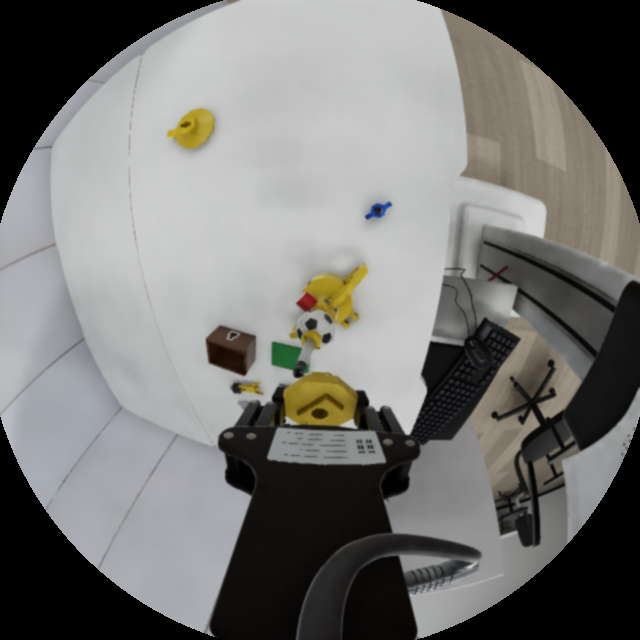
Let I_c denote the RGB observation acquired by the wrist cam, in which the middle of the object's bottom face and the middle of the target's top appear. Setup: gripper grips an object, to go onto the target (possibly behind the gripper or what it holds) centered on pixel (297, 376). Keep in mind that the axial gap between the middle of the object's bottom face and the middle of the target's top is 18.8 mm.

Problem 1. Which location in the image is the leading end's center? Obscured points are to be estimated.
[320, 386]

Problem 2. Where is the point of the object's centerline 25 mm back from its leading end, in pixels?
[319, 412]

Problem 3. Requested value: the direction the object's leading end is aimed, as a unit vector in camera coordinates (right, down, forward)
[0.02, -0.46, 0.89]

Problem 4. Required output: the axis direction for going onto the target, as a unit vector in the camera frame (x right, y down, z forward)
[0.18, -0.46, 0.87]

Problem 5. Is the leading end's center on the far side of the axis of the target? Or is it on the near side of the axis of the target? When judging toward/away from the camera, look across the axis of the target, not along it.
near side

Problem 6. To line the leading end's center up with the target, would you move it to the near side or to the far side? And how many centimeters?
far side, 1.57 cm

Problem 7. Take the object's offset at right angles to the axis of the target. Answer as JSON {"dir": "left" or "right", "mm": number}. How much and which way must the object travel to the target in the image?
{"dir": "left", "mm": 19.5}

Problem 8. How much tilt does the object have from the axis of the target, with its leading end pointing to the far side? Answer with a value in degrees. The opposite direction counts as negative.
3
